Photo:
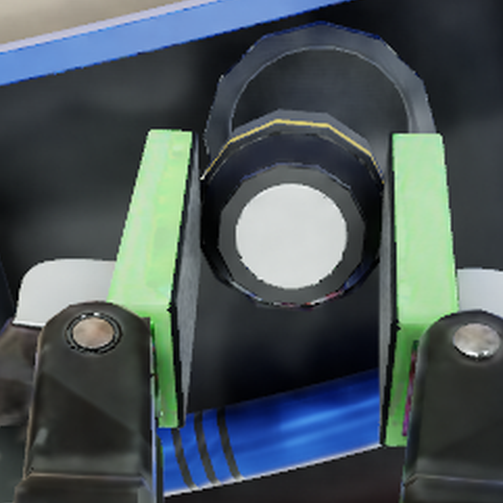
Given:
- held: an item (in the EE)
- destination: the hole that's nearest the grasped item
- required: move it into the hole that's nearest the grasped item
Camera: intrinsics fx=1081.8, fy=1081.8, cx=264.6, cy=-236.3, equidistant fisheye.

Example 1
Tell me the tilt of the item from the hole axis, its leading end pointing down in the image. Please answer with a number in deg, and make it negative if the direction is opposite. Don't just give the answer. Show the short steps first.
Leading end at [294, 196]
20 mm back along its center line: [292, 228]
If it were straight, that would be at [293, 229]
The difference has a component of 1.3 px up in the image
At about 6.74 px/mm, that's 1.3 / 6.74 = 0.2 mm
Its tail end leans asin(0.2 / 20) = 1° that way, so its leading end points down in the image
So: +1
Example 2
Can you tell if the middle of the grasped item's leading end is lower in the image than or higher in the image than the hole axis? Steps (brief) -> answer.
Leading end at [294, 196], hole at [320, 138]
Gap along the axis ≈ 12.4 mm
Pushed straight in, it lands at [295, 179]
Its miss has a component of 40.7 px down in the image
Scale that way ≈ 5.71 px/mm
Offset = 40.7 / 5.71 = 7.1 mm
So: Lower
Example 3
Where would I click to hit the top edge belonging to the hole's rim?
[320, 45]
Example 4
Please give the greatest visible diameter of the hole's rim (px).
187 px
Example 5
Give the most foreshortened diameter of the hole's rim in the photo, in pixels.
180 px
